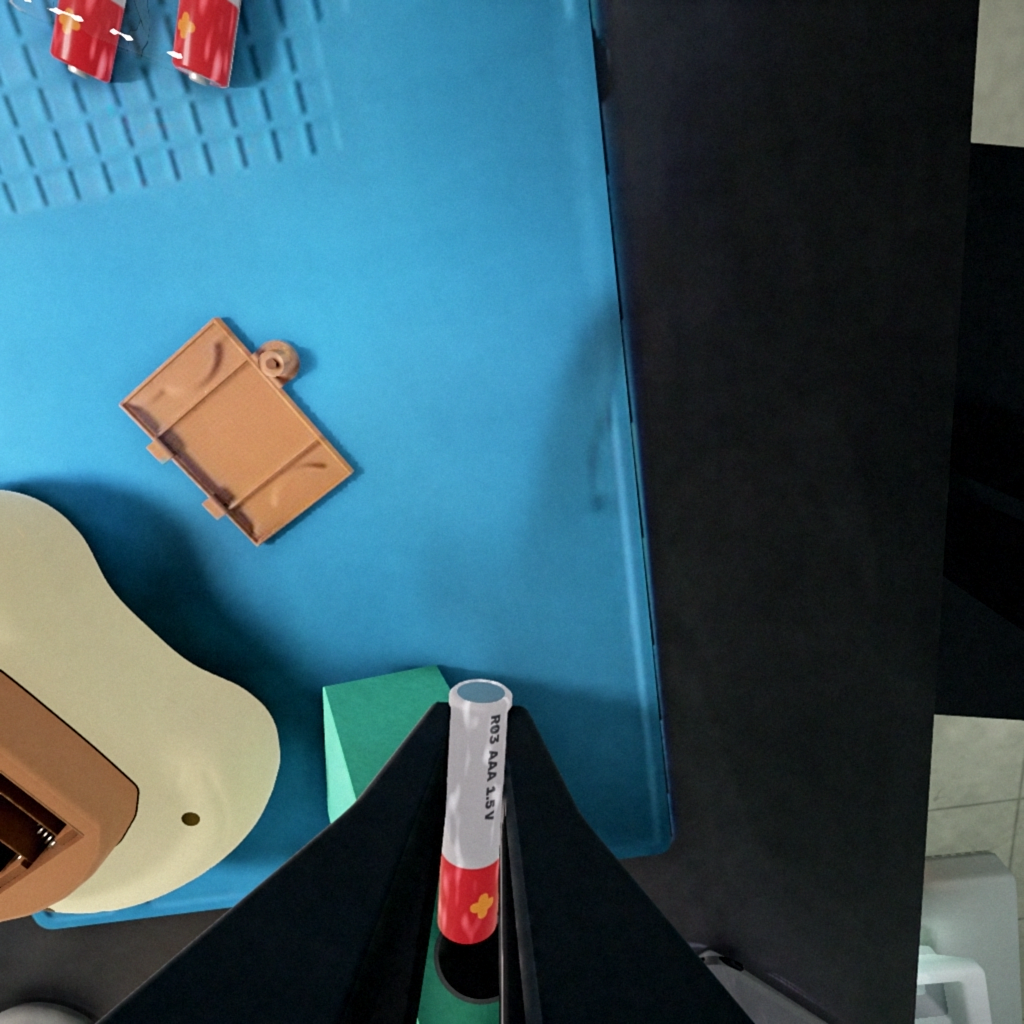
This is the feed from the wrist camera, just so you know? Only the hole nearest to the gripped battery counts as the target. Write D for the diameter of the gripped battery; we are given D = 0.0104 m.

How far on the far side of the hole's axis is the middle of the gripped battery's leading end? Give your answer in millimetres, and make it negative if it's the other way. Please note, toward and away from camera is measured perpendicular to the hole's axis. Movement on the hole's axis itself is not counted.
2.8
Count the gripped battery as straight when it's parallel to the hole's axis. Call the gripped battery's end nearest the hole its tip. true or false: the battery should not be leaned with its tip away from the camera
false
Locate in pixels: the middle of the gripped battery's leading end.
(466, 927)
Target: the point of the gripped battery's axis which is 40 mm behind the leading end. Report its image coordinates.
(479, 713)
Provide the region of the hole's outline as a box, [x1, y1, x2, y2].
[438, 911, 523, 999]
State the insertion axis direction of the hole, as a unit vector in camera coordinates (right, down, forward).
[-0.07, 0.93, 0.35]
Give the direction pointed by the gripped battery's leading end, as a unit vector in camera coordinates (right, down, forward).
[-0.06, 0.99, 0.15]
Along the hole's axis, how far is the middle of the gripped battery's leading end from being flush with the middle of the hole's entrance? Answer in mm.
2.1 mm
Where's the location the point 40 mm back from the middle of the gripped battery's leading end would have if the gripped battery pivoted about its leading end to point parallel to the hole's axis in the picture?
(479, 744)
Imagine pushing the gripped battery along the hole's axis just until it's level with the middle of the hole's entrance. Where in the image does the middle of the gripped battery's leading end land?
(466, 935)
